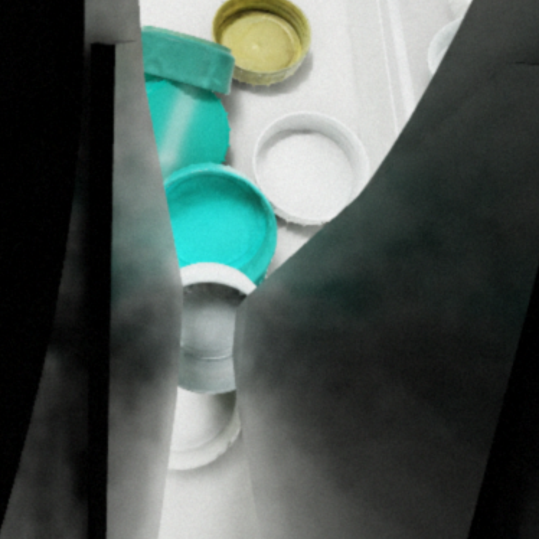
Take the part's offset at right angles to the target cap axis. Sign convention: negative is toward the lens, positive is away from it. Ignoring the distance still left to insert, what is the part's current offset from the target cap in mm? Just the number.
5.0
